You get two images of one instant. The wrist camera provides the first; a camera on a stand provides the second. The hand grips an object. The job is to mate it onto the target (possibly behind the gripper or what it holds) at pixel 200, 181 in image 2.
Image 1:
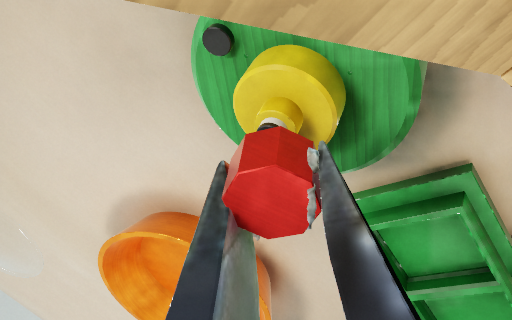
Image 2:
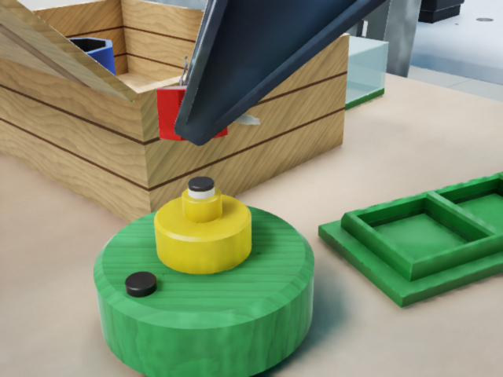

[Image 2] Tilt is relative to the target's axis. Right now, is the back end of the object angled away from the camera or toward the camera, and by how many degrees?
Away from the camera, 14 degrees
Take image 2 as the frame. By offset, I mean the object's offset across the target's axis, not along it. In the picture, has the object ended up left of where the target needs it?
Yes
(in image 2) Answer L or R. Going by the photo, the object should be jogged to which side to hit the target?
R
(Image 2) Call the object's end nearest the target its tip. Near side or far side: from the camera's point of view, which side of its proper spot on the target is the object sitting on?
Far side
